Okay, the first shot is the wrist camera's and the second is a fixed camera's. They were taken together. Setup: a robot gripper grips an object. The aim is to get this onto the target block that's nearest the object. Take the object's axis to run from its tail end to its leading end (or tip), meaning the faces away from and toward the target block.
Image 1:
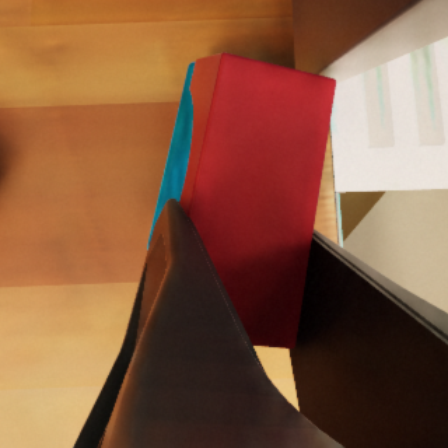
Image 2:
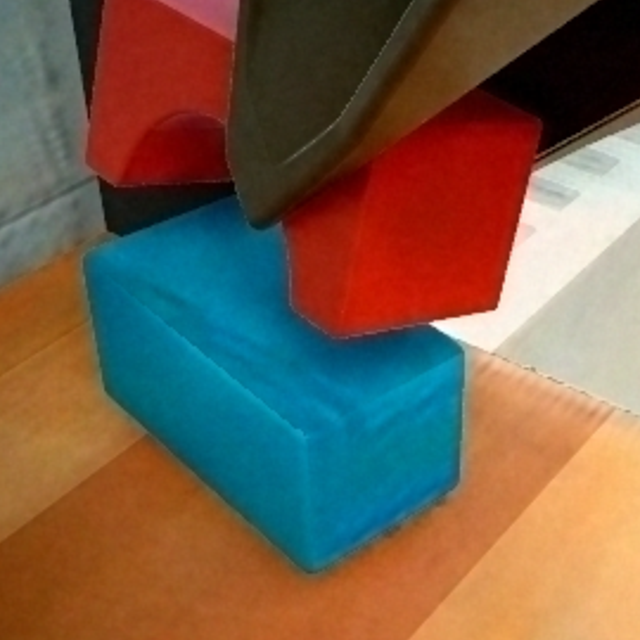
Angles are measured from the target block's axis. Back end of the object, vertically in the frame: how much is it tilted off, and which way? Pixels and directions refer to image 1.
2°, down

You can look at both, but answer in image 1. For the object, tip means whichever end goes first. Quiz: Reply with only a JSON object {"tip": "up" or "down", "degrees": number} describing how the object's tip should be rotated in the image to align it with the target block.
{"tip": "down", "degrees": 2}

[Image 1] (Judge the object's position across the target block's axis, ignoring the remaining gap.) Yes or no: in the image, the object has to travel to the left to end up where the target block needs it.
Yes

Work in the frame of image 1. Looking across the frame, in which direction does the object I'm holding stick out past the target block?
To the right.

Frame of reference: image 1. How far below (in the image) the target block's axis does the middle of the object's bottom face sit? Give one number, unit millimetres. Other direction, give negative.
1.8

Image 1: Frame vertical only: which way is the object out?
Toward the bottom

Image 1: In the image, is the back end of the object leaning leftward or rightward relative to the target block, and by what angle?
Rightward, 17°

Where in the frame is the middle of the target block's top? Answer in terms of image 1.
(215, 164)

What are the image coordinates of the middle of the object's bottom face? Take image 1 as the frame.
(223, 175)

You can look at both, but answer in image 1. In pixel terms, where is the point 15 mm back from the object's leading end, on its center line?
(239, 186)

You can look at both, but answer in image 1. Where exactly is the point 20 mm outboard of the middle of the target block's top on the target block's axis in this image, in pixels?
(212, 174)

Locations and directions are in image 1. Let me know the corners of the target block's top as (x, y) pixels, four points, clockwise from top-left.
(188, 61), (282, 80), (245, 277), (144, 254)

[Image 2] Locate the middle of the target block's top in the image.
(268, 295)

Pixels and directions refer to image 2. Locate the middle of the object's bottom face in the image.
(285, 237)

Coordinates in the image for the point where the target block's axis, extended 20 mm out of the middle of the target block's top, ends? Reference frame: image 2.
(259, 179)

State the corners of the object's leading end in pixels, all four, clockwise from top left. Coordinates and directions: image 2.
(81, 165), (248, 158), (499, 313), (335, 343)

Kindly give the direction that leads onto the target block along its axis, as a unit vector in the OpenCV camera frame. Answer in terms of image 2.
[-0.09, 0.80, 0.59]

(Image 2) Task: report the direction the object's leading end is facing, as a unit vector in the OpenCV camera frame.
[-0.26, 0.89, 0.36]

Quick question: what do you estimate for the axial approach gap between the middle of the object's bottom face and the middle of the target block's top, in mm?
9.7 mm

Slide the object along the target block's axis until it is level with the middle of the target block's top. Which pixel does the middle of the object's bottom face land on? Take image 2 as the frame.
(289, 292)

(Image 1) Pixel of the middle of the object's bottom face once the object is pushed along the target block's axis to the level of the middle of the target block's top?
(224, 170)

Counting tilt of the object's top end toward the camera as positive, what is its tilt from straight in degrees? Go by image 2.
-11°

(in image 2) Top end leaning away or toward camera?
away
